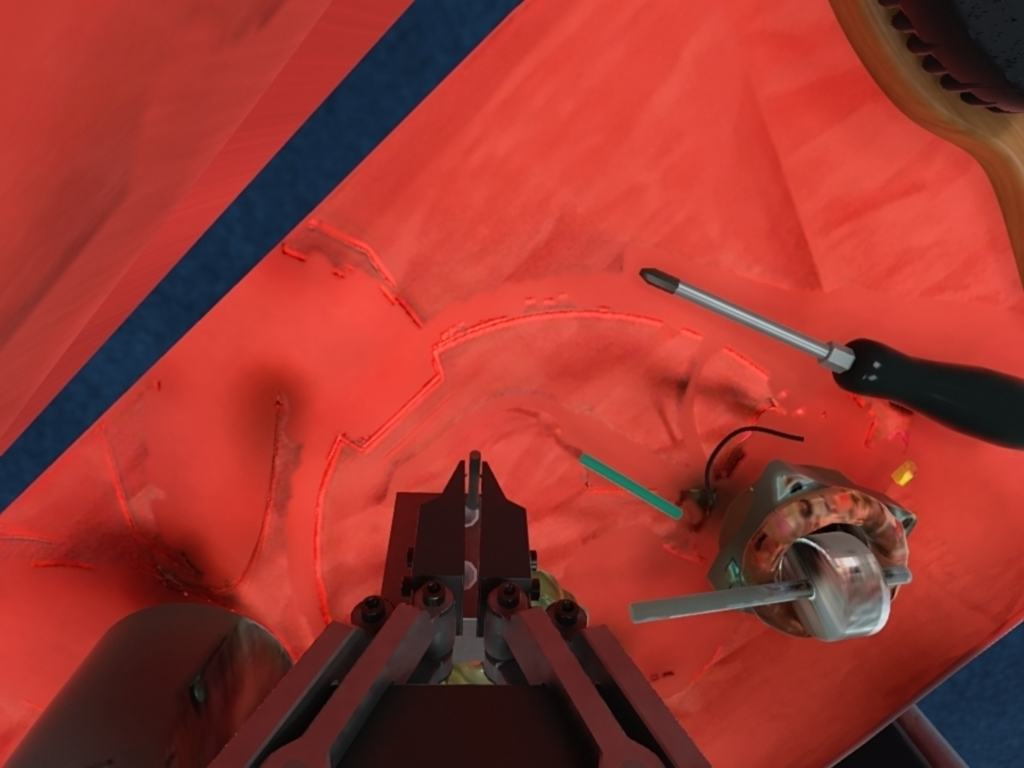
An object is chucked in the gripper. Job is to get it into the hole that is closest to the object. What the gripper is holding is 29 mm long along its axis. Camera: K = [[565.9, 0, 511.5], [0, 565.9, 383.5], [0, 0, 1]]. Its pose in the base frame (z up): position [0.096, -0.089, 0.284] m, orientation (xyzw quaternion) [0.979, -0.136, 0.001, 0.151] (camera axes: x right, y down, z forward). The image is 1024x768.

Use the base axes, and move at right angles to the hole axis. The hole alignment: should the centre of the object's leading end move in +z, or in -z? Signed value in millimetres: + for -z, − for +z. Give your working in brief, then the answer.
Move right ≈ -3.5 mm, along [0.95, -0.30, -0.02]
Move away from the camera ≈ 2.2 mm, along [0.11, 0.42, -0.90]
z: -3.5 × -0.02 + 2.2 × -0.9 = -1.9 mm
=> 1.9
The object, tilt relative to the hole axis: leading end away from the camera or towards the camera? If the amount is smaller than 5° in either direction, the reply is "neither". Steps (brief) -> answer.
If it were straight, the object would be seen about 35° from end-on
It's seen about 35° from end-on
Its rear end leans 35 - 35 = 0°
=> neither
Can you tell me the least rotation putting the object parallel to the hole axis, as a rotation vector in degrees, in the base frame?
[0, 0, 1]
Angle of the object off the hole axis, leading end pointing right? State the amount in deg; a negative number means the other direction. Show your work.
Leading end at (472, 505)
20 mm back along its center line: (474, 471)
If it were straight, that would be at (473, 471)
The difference has a component of 0.7 px right
At about 2.96 px/mm, that's 0.7 / 2.96 = 0.2 mm
Its rear end leans asin(0.2 / 20) = 1° that way, so its leading end points left
=> -1
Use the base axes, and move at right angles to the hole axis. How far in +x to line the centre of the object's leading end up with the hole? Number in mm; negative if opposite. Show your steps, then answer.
Move right ≈ -3.5 mm, along [0.95, -0.30, -0.02]
Move away from the camera ≈ 2.2 mm, along [0.11, 0.42, -0.90]
x: -3.5 × 0.95 + 2.2 × 0.11 = -3.1 mm
=> -3.1
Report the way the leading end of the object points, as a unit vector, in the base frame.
[-0.29, -0.85, -0.44]
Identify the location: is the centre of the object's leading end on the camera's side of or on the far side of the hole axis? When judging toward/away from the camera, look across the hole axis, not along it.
Camera's side
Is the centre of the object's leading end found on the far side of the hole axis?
No
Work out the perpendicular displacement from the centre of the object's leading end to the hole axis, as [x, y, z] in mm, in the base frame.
[-3.1, 2.0, -1.9]
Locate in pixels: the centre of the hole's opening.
(463, 514)
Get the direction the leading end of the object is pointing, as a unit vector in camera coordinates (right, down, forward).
[-0.07, 0.73, 0.68]
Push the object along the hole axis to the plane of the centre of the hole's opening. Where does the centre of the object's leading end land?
(472, 519)
